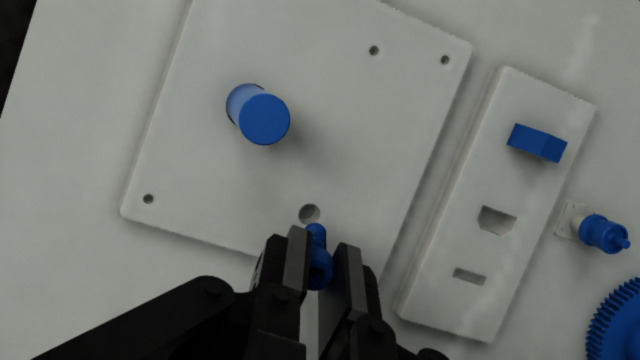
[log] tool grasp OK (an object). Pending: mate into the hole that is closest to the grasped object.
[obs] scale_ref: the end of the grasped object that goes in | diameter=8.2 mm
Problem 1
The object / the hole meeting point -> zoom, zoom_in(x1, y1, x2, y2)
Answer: zoom_in(270, 190, 380, 300)
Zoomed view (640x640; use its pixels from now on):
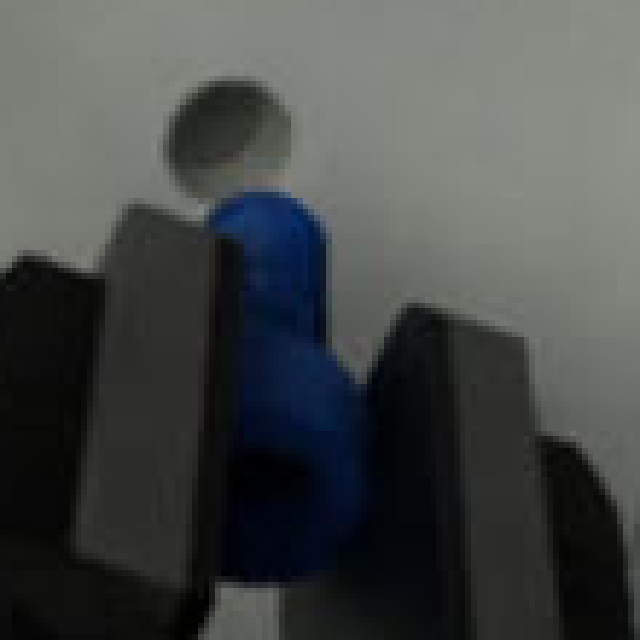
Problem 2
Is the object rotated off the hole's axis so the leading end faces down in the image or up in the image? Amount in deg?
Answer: Up, 13 degrees
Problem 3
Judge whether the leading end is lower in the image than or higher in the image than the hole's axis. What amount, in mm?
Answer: Lower, 1.7 mm
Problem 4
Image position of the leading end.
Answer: [263, 242]
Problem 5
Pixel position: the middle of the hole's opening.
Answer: [230, 143]
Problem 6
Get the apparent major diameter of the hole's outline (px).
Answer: 129 px
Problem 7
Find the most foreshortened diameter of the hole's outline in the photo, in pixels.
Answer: 120 px
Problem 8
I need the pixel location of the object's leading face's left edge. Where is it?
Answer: [199, 239]
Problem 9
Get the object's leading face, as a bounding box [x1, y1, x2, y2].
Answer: [200, 188, 326, 296]
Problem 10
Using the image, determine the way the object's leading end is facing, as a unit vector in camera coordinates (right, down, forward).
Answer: [0.00, -0.44, 0.90]
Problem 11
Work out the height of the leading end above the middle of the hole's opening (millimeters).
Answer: 16.7 mm
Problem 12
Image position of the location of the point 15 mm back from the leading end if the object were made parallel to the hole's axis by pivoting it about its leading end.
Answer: [319, 318]
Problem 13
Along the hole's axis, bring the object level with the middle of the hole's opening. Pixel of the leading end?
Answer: [209, 169]
